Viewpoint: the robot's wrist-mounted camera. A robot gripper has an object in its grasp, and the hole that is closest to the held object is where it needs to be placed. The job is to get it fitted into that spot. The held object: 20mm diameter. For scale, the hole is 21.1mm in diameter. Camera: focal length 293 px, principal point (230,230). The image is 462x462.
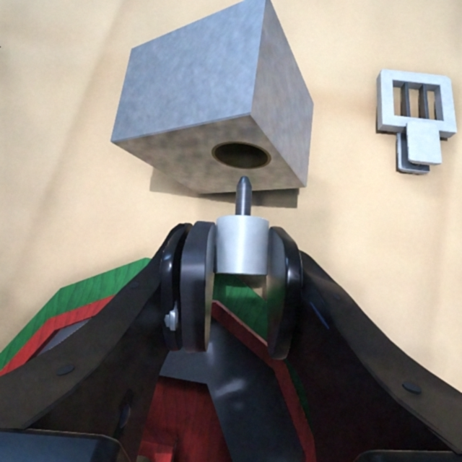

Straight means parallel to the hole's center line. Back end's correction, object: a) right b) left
b
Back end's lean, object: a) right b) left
a
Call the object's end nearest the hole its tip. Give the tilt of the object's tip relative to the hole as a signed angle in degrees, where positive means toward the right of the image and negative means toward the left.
-5°
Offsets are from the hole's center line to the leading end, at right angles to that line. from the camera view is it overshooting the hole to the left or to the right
to the right
